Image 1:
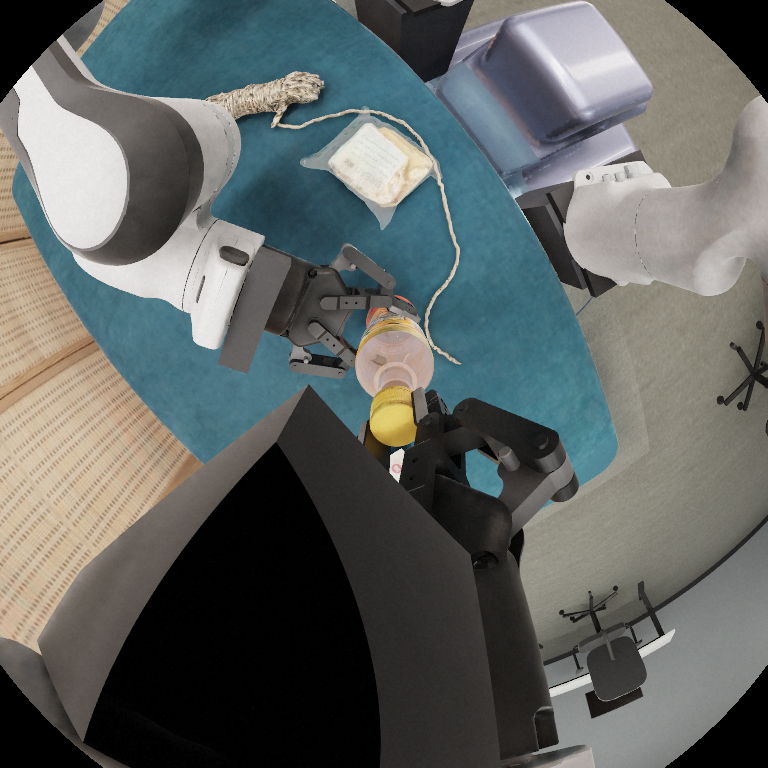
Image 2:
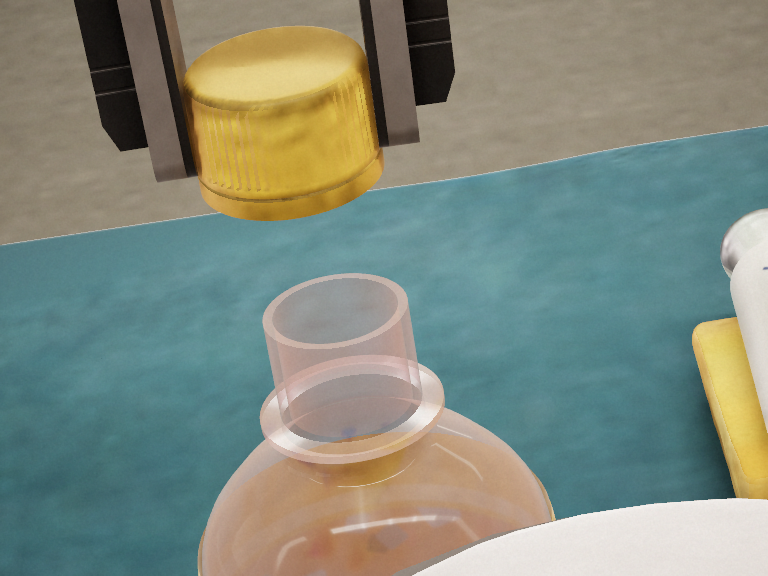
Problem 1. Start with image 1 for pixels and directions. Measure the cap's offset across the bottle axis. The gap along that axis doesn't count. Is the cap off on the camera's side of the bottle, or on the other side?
the camera's side
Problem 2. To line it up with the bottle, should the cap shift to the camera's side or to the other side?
the other side
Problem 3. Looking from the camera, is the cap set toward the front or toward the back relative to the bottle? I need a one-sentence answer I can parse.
It is set toward the front.
